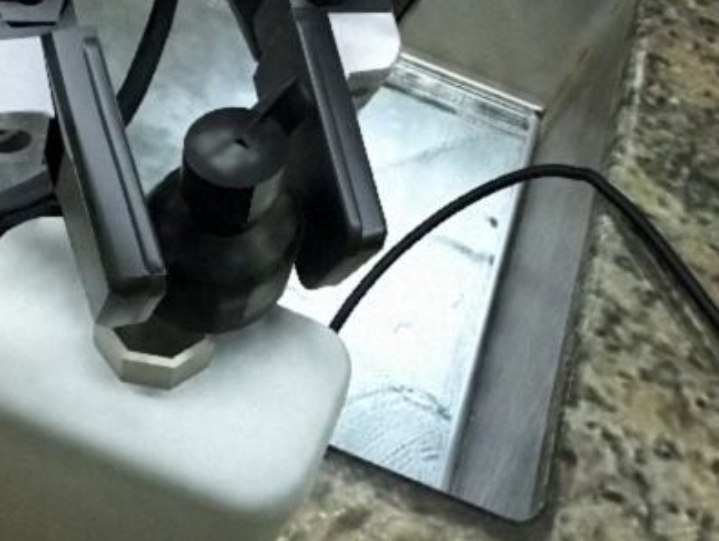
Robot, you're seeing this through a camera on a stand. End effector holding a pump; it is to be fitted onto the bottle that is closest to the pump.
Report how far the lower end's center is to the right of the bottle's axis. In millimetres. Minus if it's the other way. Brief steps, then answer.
Lower end at (213, 268), bottle at (160, 309)
Gap along the axis ≈ 1.3 mm
Pushed straight on, it lands at (212, 273)
Its miss has a component of 44.7 px to the right
Scale that way ≈ 6.48 px/mm
Offset = 44.7 / 6.48 = 6.9 mm
Final answer: 6.9
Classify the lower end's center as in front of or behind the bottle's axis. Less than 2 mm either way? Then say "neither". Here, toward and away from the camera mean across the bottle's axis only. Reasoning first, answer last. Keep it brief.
Lower end at (213, 268), bottle at (160, 309)
Gap along the axis ≈ 1.3 mm
Pushed straight on, it lands at (212, 273)
Its miss has a component of 45.0 px away from the viewer
Scale that way ≈ 5.55 px/mm
Offset = 45.0 / 5.55 = 8.1 mm
Final answer: Behind
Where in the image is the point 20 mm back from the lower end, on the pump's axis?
(228, 194)
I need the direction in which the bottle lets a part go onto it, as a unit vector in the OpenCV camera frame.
[-0.21, 0.51, 0.84]
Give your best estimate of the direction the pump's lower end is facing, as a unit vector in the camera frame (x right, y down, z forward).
[-0.19, 0.50, 0.84]
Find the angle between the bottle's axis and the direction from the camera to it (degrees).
29
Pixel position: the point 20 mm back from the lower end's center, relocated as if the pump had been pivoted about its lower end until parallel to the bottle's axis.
(230, 193)
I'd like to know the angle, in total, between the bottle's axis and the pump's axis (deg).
1
